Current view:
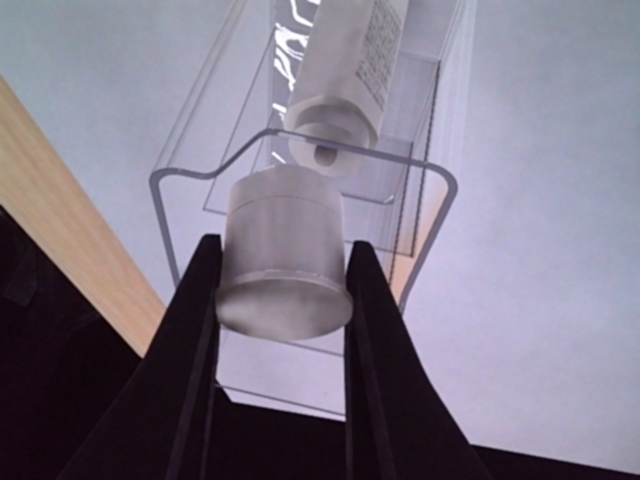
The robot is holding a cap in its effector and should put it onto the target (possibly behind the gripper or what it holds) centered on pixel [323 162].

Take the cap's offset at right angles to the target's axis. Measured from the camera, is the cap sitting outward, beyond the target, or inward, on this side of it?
Inward

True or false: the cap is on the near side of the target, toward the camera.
True

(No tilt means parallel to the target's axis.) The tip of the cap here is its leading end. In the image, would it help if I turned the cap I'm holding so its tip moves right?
Yes

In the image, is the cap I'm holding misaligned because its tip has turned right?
No

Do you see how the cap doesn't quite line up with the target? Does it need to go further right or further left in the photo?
It needs to go further right.

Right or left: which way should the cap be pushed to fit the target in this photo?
It should be pushed to the right.
